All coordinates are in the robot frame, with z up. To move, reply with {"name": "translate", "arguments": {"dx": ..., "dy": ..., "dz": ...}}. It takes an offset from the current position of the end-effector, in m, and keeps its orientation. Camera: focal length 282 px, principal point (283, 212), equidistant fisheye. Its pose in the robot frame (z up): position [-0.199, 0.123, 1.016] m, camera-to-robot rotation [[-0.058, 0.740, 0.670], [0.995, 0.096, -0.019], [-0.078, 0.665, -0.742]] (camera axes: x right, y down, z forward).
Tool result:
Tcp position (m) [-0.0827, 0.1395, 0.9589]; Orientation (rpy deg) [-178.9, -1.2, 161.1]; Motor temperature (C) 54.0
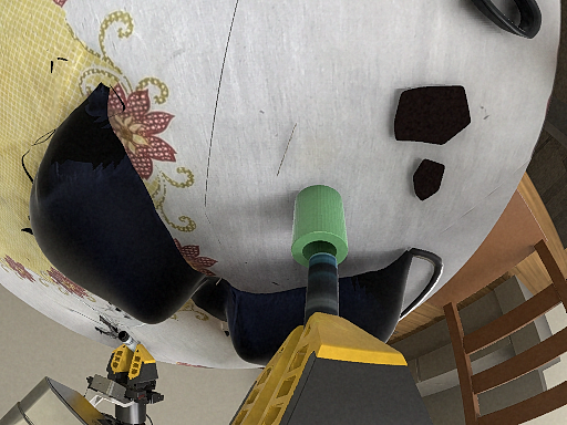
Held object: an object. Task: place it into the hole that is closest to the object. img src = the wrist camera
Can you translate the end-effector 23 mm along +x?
{"name": "translate", "arguments": {"dx": 0.0230, "dy": 0.0000, "dz": 0.0000}}
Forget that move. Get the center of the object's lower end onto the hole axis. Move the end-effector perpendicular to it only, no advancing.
{"name": "translate", "arguments": {"dx": -0.0046, "dy": -0.0025, "dz": 0.0000}}
